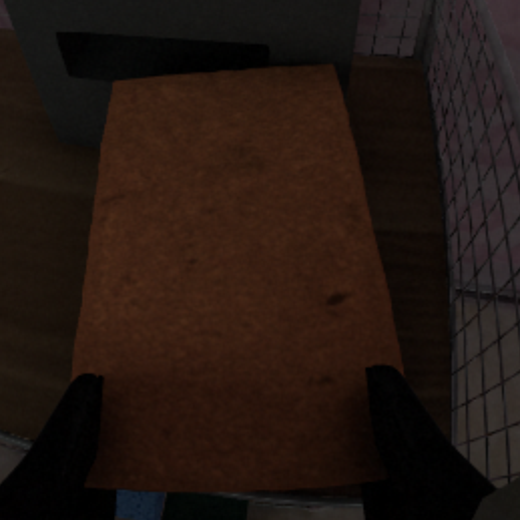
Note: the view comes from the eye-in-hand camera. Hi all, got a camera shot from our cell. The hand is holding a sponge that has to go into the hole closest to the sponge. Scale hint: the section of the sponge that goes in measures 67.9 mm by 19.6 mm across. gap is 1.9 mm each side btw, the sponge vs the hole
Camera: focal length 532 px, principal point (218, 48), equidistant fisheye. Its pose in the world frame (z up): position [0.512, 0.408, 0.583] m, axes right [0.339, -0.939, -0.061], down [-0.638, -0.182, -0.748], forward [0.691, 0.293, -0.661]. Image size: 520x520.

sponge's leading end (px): (224, 88)
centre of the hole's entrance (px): (159, 64)
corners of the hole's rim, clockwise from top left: (53, 28), (269, 44), (268, 98), (69, 78)
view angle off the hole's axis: 47 deg
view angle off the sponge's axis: 45 deg
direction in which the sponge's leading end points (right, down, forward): [-0.02, -0.65, 0.76]
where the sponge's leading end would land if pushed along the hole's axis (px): (228, 71)
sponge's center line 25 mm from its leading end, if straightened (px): (208, 152)

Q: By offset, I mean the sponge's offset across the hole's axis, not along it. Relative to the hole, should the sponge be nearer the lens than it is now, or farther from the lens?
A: Farther

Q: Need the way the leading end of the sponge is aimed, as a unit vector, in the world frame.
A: [0.93, 0.36, -0.01]

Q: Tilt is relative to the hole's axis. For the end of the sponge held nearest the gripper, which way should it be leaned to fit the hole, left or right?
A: left

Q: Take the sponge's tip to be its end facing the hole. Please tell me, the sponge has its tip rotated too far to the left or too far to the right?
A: Too far to the left.

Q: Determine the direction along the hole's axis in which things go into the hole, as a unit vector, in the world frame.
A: [0.99, 0.17, 0.00]

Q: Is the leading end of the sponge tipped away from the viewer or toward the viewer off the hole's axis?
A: away

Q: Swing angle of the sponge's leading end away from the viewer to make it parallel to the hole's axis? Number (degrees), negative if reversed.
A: -4

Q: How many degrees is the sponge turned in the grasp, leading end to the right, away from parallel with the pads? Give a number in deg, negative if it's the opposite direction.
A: 0

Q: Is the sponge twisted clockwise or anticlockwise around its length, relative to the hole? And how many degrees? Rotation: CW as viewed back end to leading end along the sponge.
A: 1 deg anticlockwise

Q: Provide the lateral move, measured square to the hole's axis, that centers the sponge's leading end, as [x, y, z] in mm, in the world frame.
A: [-3.8, 22.3, 1.0]

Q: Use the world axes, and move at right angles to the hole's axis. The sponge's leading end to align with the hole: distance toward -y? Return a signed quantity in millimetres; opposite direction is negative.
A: -22.3

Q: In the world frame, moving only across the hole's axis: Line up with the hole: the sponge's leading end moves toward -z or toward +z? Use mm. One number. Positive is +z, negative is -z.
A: 1.0
